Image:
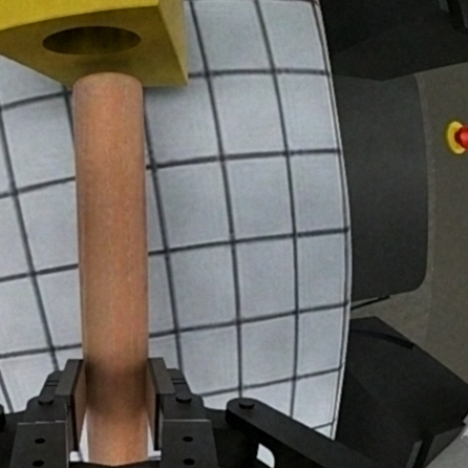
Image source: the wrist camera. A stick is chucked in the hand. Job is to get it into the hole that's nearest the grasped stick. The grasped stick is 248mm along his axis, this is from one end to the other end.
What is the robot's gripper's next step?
Tilt the stick's tail end 8° further from the camera, pivoting on its leading end. Shift the stick 5 mm to the left and 27 mm nearer to the camera. Then guide it straight in.

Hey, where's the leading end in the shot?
[106, 81]

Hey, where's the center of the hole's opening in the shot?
[91, 41]

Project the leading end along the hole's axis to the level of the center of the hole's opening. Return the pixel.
[106, 62]

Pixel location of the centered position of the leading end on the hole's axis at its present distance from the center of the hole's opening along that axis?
[91, 63]
